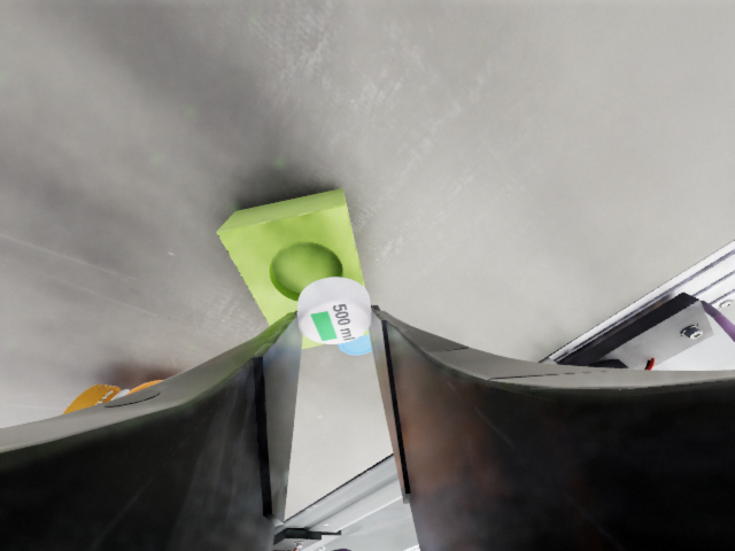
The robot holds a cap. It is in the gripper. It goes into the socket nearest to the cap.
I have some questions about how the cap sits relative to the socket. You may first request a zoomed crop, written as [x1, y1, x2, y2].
[200, 160, 440, 400]
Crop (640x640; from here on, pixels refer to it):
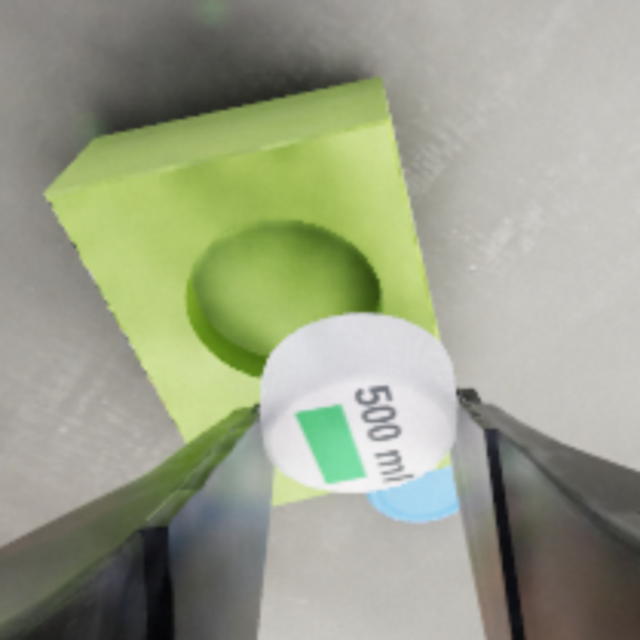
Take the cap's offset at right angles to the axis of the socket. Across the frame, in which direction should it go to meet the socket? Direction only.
left
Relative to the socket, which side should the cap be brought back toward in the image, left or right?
Left
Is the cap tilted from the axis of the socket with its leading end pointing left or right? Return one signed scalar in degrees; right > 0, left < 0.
-1
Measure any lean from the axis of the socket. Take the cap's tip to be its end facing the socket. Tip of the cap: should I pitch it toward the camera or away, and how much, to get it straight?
Away, 8°
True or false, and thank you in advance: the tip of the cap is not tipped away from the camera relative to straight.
True
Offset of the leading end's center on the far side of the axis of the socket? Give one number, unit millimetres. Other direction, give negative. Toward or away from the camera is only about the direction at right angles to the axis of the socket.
5.0
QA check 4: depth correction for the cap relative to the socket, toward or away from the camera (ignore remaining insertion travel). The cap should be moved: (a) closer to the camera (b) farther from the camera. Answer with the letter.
a
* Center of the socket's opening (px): (287, 307)
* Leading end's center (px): (359, 383)
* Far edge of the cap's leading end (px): (353, 441)
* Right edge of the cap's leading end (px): (451, 384)
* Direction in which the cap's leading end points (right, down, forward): [-0.13, -0.66, 0.74]
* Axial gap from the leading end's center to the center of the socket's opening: 15.5 mm
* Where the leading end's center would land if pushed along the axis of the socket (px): (357, 331)
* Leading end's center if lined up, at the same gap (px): (280, 358)
